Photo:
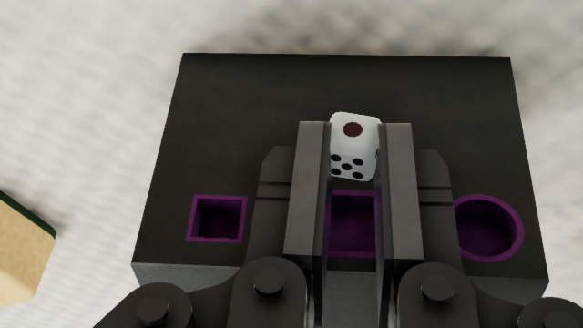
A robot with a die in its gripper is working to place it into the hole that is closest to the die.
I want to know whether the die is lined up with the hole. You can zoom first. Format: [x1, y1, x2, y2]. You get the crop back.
[250, 100, 430, 280]
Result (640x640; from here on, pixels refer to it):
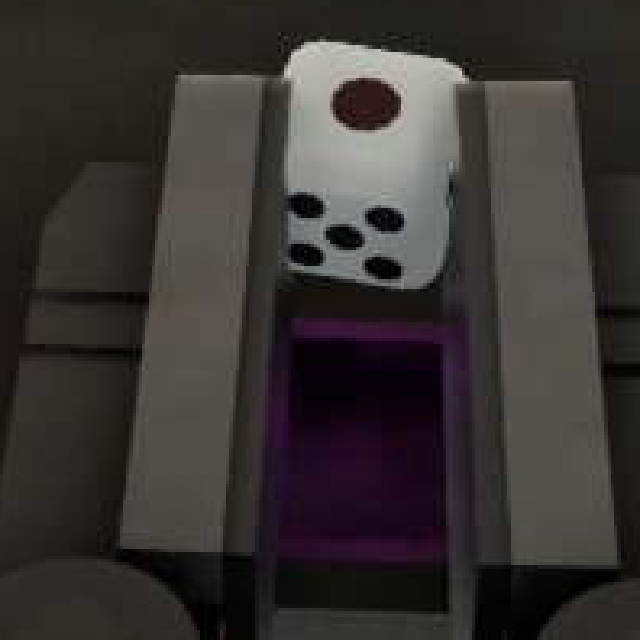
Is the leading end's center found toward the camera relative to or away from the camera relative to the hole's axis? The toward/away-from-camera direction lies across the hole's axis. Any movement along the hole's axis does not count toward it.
away
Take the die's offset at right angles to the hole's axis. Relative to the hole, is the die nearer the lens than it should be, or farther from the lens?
Farther
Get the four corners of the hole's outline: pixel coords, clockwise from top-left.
(235, 335), (466, 342), (468, 543), (222, 533)
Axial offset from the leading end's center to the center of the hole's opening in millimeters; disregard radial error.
15.6 mm
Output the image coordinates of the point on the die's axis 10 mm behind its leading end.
(365, 118)
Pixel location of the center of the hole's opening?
(347, 435)
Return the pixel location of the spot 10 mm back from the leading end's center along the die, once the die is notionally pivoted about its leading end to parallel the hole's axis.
(366, 117)
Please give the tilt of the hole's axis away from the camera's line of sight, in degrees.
34 degrees
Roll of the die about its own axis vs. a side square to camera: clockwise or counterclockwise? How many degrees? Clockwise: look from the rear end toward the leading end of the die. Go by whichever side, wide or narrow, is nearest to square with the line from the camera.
clockwise, 11 degrees
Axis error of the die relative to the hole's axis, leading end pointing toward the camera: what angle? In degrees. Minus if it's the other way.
0
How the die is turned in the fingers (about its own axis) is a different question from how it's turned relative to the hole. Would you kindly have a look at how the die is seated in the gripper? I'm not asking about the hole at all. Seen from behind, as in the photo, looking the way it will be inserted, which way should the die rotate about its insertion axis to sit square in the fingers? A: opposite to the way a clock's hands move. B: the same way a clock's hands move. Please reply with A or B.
A
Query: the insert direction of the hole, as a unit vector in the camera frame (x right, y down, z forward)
[0.05, 0.62, 0.78]
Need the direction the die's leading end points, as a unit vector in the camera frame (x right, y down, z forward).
[0.05, 0.61, 0.79]
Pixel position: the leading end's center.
(362, 223)
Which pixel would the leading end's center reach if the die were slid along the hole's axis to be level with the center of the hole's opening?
(358, 368)
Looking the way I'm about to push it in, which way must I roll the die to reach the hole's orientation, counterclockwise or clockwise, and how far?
Counterclockwise, 11°.
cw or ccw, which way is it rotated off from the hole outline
cw
